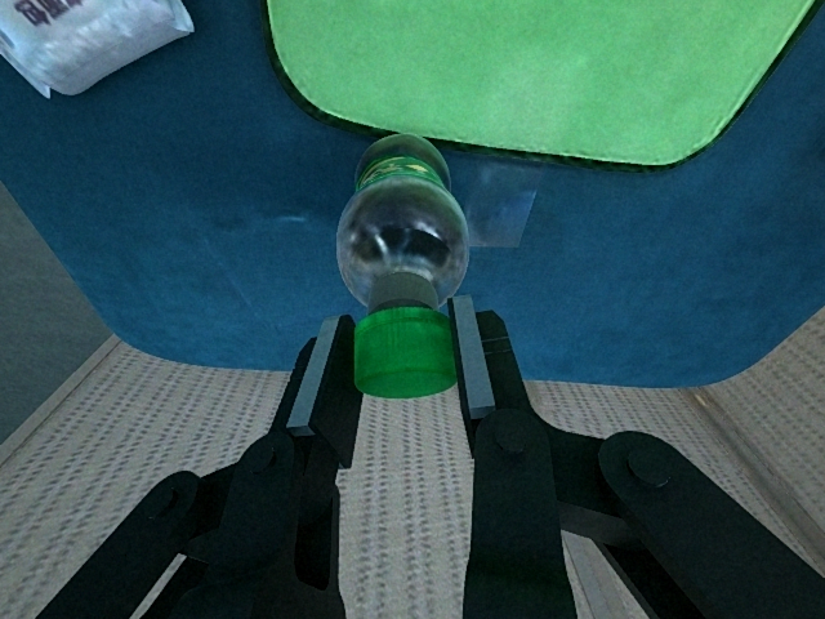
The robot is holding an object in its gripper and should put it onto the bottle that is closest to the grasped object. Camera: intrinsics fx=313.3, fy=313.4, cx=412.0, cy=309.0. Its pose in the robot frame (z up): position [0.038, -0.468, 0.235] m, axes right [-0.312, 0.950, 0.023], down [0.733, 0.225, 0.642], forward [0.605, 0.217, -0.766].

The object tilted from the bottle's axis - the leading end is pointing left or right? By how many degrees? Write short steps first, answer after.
Leading end at [404, 330]
10 mm back along its center line: [406, 361]
If it were straight, that would be at [404, 354]
The difference has a component of 1.6 px right
At about 3.44 px/mm, that's 1.6 / 3.44 = 0.5 mm
Its rear end leans asin(0.5 / 10) = 3° that way, so its leading end points left
=> 3 degrees left
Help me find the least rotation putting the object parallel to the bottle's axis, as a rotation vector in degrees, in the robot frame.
[9, -19, 0]
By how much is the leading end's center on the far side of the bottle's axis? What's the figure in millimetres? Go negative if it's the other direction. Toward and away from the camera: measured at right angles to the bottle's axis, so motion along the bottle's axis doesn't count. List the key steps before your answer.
Leading end at [404, 330], bottle at [403, 328]
Gap along the axis ≈ 6.9 mm
Pushed straight on, it lands at [404, 316]
Its miss has a component of 12.1 px to the near side
Scale that way ≈ 2.22 px/mm
Offset = 12.1 / 2.22 = 5.5 mm
=> -5.5
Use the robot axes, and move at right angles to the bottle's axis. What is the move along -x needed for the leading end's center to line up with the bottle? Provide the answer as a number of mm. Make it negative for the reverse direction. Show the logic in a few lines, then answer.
Move right ≈ -0.3 mm, along [-0.30, 0.96, 0.00]
Move to the far side ≈ 5.4 mm, along [0.96, 0.30, 0.00]
x: -0.3 × -0.3 + 5.4 × 0.96 = 5.3 mm
=> -5.3
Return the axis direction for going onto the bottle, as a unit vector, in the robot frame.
[0.00, 0.00, -1.00]
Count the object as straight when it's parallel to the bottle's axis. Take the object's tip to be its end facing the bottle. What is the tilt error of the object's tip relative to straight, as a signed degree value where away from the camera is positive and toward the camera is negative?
-20°
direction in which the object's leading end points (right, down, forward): [-0.06, -0.87, 0.49]
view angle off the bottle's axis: 43 degrees
